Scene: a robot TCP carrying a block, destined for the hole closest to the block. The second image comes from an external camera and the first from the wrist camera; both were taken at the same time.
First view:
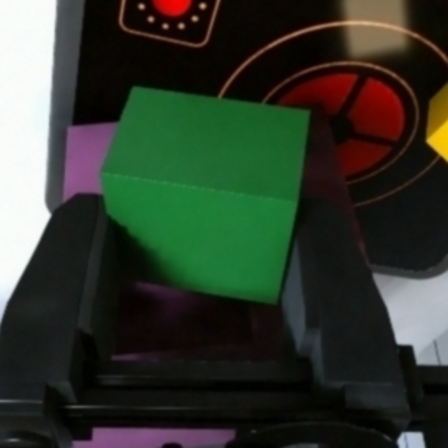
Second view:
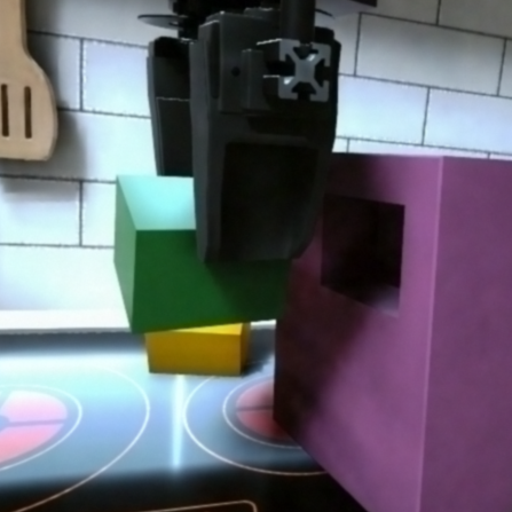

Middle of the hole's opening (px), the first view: (177, 301)
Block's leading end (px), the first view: (206, 248)
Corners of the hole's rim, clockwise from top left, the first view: (102, 264), (246, 250), (259, 341), (100, 357)
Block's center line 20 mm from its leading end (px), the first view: (208, 195)
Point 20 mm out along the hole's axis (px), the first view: (169, 259)
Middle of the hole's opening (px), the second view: (357, 249)
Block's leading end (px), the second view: (265, 244)
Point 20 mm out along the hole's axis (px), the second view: (296, 253)
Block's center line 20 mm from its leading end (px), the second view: (192, 246)
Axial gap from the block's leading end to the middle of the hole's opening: 24.9 mm
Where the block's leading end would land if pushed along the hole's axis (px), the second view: (341, 241)
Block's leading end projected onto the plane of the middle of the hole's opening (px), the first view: (211, 301)

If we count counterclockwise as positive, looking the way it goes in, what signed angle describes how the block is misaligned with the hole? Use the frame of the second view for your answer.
-15.3°

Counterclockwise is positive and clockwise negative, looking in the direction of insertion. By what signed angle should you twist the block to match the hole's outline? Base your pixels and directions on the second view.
+15.3°

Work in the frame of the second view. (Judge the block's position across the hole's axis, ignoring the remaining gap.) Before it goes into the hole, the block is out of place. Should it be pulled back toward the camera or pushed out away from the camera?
Pulled back

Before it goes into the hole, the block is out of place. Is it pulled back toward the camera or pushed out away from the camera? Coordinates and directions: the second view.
Pushed out

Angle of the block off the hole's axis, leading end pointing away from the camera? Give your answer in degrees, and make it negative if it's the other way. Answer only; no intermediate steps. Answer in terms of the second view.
-3.7

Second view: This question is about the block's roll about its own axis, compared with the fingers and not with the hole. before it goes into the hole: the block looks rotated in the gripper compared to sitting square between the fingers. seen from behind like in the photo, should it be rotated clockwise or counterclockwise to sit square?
counterclockwise

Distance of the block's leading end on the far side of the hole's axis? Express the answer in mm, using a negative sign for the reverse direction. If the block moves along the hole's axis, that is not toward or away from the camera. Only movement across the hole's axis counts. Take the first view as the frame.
-1.5

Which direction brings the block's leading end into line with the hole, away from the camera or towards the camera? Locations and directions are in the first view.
Away
